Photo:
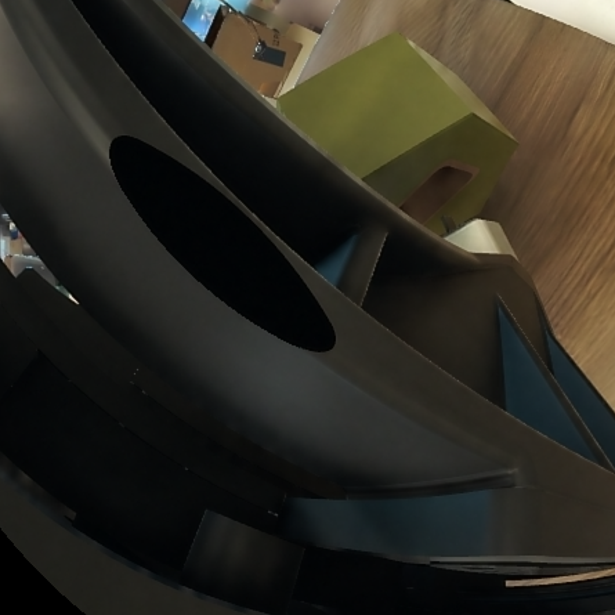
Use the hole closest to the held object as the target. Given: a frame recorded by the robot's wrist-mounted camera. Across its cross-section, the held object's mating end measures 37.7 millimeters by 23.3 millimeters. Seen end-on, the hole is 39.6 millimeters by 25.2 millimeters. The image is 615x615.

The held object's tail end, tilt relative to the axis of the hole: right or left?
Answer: Left
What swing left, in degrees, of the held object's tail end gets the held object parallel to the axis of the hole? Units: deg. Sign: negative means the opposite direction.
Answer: -9
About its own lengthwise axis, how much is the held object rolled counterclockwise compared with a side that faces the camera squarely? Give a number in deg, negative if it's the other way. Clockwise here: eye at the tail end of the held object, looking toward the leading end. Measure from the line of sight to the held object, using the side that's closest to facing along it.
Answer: 28
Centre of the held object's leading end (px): (431, 226)
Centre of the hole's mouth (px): (420, 208)
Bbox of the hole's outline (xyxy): [362, 164, 476, 244]
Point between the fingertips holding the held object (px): (463, 295)
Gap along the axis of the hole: 7.7 mm
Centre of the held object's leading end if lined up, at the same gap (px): (432, 226)
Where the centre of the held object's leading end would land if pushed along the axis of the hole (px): (419, 208)
